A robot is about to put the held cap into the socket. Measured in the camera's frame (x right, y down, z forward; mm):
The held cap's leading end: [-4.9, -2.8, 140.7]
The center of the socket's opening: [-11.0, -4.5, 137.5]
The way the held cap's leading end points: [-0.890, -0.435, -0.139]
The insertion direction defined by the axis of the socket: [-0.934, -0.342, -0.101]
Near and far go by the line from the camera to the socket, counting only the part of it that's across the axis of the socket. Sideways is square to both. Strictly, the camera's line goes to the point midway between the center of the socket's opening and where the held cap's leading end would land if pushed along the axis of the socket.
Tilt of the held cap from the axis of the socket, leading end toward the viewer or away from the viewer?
toward
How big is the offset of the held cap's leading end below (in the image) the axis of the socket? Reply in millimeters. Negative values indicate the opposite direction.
-0.5
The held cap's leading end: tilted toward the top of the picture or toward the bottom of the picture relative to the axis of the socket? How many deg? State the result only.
6° up
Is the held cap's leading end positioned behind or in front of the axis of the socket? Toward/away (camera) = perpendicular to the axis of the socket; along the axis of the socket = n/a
behind
